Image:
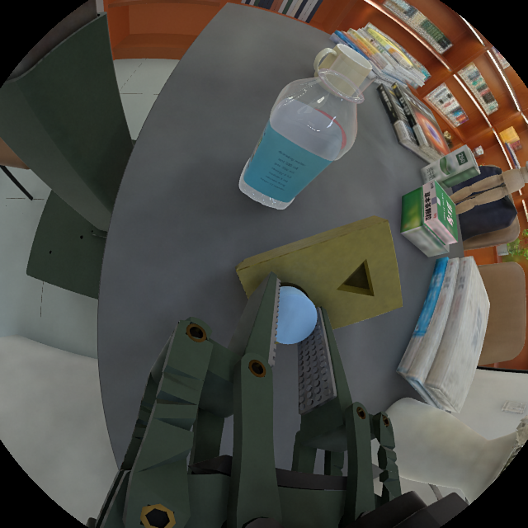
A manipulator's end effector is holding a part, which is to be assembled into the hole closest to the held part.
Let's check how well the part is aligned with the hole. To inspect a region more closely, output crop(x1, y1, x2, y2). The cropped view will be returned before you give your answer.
crop(230, 250, 330, 350)
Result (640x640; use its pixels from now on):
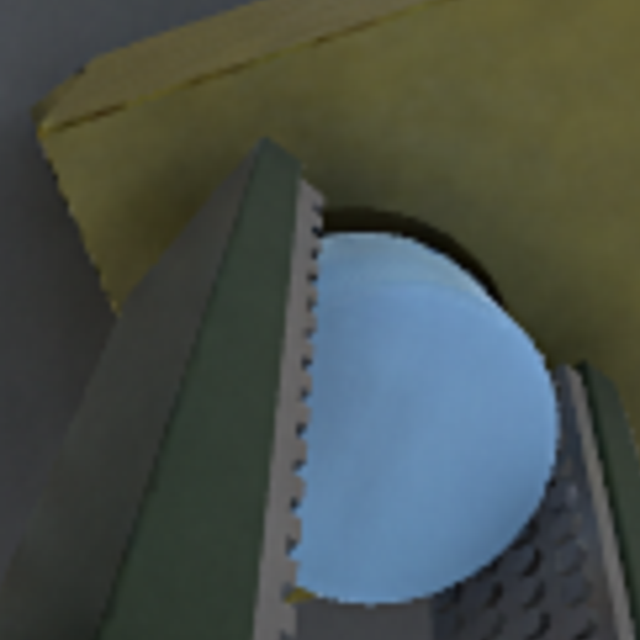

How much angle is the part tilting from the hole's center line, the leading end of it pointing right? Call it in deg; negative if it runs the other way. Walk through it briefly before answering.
Leading end at (352, 385)
10 mm back along its center line: (374, 419)
If it were straight, that would be at (345, 438)
The difference has a component of 25.7 px right
At about 10.74 px/mm, that's 25.7 / 10.74 = 2.4 mm
Its rear end leans asin(2.4 / 10) = 14° that way, so its leading end points left
=> -14

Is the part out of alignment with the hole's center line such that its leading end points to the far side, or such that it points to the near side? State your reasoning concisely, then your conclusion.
Leading end at (352, 385)
10 mm back along its center line: (374, 419)
If it were straight, that would be at (345, 438)
The difference has a component of 19.2 px to the near side
At about 9.07 px/mm, that's 19.2 / 9.07 = 2.1 mm
Its rear end leans asin(2.1 / 10) = 12° that way, so its leading end points to the far side
=> far side

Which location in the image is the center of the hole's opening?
(357, 349)

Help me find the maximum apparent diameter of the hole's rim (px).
306 px

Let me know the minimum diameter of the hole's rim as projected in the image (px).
268 px

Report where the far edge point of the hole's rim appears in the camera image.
(340, 476)

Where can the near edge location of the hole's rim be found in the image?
(376, 209)

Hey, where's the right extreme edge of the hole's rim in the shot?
(510, 368)

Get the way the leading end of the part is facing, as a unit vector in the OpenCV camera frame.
[-0.11, -0.12, 0.99]

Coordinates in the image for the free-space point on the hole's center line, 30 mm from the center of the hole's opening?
(334, 515)

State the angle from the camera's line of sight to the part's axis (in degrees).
22°

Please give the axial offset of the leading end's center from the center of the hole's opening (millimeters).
7.4 mm

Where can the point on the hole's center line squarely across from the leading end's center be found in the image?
(353, 384)

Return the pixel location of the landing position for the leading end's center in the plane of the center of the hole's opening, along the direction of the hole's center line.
(357, 350)
